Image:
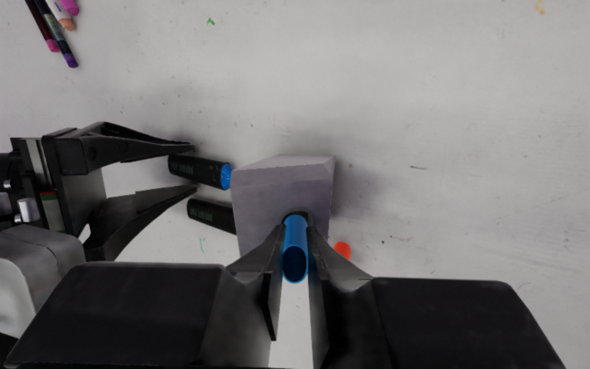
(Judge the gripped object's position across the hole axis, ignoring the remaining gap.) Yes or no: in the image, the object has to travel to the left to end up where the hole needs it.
No
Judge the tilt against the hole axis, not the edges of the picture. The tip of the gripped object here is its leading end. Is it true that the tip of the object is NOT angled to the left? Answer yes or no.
yes
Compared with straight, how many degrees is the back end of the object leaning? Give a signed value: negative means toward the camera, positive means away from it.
-9°
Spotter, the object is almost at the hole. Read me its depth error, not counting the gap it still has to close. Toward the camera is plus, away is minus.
+2.0 mm
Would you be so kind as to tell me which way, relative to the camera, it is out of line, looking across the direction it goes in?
Toward the camera
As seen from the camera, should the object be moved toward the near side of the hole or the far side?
far
